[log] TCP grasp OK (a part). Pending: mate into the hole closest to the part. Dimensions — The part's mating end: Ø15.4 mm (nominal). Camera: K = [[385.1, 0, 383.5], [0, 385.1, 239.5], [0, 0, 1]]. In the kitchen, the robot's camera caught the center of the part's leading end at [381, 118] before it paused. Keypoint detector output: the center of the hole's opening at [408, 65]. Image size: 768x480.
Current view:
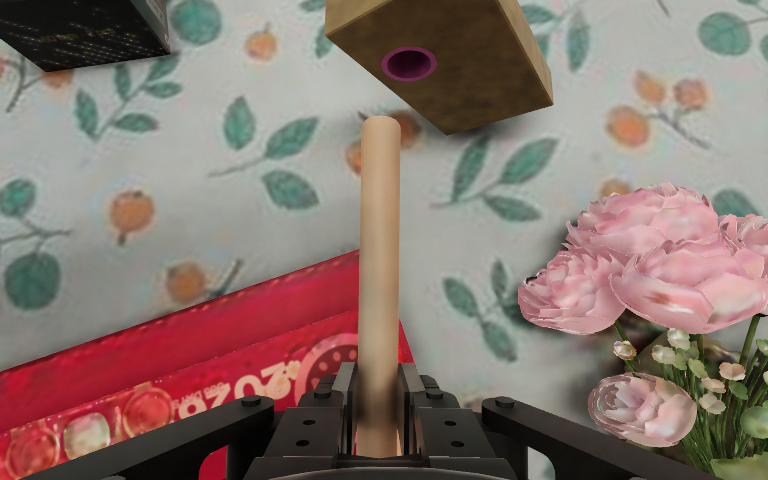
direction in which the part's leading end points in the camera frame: [0.01, -1.00, 0.06]
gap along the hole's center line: 30.7 mm
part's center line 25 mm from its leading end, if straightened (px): [380, 178]
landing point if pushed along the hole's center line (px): [381, 49]

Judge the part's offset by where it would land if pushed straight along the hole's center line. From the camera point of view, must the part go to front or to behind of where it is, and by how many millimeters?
To behind, 10.7 mm

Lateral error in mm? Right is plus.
-11.6 mm

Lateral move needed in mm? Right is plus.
11.6 mm

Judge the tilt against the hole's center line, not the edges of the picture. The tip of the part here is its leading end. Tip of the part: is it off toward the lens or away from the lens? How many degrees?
Toward the lens, 7°

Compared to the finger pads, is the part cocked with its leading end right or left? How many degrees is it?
0°

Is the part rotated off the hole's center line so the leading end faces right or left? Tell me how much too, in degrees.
1° right

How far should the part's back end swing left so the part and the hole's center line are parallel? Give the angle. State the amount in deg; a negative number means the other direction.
-1
